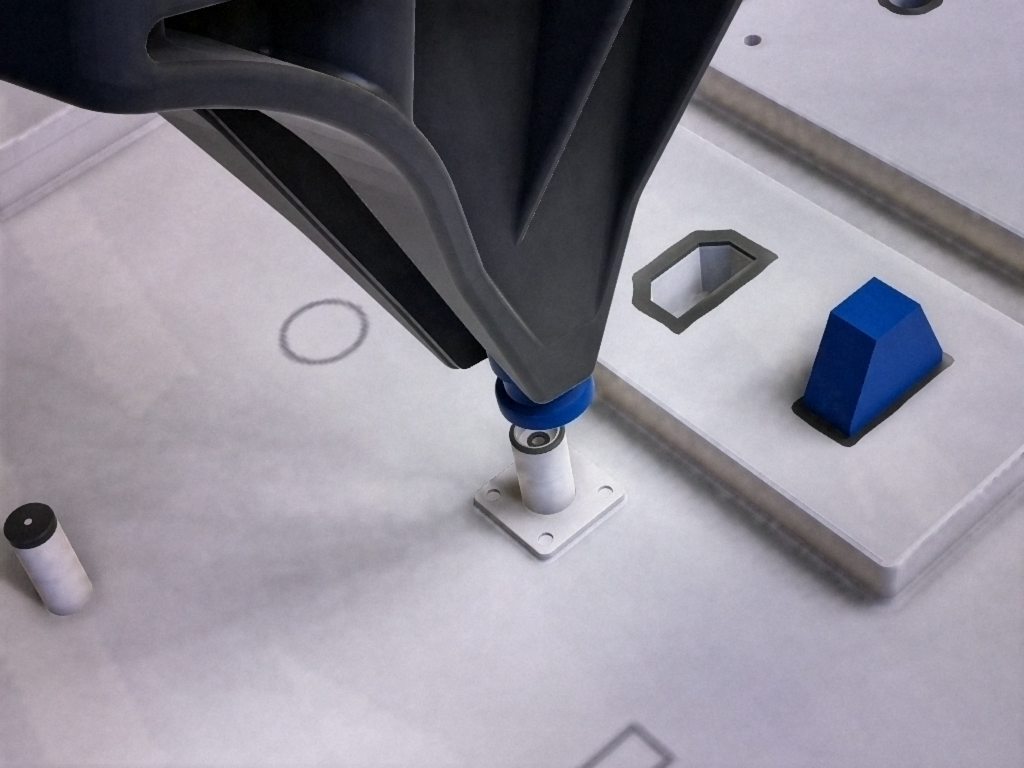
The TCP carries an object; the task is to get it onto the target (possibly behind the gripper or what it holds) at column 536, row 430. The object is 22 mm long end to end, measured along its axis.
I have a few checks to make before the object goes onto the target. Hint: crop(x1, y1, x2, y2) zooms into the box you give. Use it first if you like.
crop(390, 300, 620, 530)
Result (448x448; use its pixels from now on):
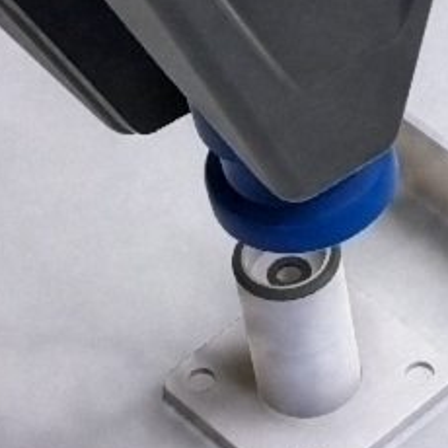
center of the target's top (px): (285,253)
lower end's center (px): (305,185)
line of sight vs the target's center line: 41°
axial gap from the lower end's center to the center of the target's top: 12 mm
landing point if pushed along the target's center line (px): (323,289)

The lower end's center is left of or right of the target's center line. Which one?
right

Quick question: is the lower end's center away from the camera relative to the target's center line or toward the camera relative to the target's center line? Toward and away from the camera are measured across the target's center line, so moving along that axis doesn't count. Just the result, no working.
toward

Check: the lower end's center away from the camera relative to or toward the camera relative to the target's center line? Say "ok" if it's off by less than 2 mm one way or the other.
toward

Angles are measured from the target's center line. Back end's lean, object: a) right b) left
b

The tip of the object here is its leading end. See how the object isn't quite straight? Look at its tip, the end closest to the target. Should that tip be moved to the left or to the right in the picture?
Left

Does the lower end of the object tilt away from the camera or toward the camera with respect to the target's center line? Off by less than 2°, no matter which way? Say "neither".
neither

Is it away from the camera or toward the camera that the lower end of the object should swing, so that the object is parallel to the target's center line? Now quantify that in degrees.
1° away
